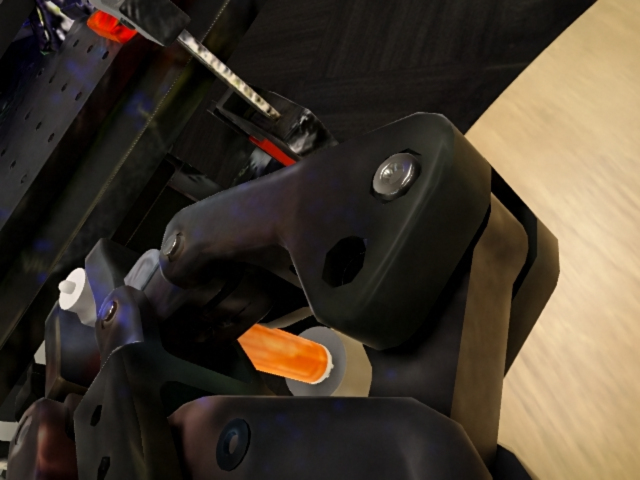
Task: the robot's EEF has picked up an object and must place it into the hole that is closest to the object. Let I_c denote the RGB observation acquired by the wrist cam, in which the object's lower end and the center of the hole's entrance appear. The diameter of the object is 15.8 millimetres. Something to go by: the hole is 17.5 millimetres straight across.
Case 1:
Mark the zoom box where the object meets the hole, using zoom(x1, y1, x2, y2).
zoom(210, 270, 400, 460)
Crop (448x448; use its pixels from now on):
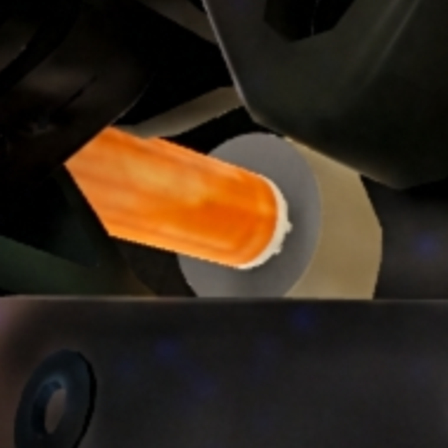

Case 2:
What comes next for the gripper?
Shift the object 5.5 mm farther from the camera. Then push it straight in.

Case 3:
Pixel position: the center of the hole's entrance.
(245, 220)

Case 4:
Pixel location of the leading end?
(264, 225)

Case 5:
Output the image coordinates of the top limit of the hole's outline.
(259, 172)

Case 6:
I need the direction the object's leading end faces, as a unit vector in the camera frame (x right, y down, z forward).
[0.58, 0.37, 0.73]

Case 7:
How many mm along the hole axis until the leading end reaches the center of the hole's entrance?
1.6 mm

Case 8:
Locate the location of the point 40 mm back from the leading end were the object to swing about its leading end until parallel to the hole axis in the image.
(117, 179)

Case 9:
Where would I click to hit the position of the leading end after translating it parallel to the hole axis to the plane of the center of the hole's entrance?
(269, 227)
